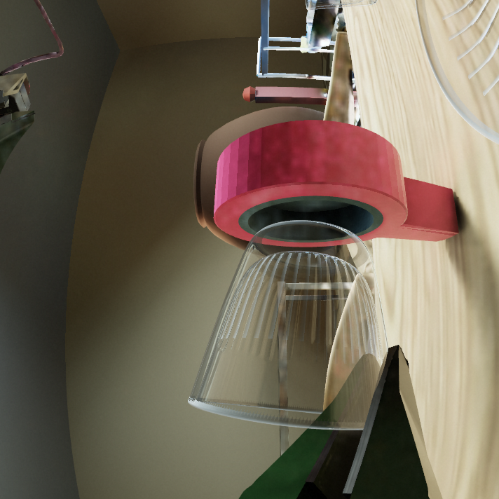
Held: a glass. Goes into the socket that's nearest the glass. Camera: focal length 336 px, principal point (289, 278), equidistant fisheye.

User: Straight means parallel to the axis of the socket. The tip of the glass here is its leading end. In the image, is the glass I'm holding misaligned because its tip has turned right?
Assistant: Yes
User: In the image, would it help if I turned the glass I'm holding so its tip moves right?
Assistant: No
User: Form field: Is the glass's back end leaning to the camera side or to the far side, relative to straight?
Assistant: The back end leans 11° to the camera side.
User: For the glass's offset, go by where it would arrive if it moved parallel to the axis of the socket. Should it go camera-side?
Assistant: No.
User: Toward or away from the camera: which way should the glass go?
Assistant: Away from the camera
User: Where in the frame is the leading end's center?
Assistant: (309, 247)
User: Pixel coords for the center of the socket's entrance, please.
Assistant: (310, 223)
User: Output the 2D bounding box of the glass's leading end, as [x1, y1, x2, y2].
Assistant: [252, 218, 367, 269]
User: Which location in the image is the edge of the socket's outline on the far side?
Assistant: (311, 240)
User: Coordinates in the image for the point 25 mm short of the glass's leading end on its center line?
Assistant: (304, 297)
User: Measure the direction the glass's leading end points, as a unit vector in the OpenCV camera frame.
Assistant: [0.11, -0.94, 0.33]
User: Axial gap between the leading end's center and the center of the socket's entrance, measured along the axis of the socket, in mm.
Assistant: 16.4 mm
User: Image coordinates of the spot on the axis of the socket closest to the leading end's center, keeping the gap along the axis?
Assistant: (311, 253)
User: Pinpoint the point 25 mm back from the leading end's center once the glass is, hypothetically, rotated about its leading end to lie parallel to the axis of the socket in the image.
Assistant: (310, 299)
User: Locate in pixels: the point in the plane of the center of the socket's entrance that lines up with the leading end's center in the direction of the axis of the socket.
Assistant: (308, 215)
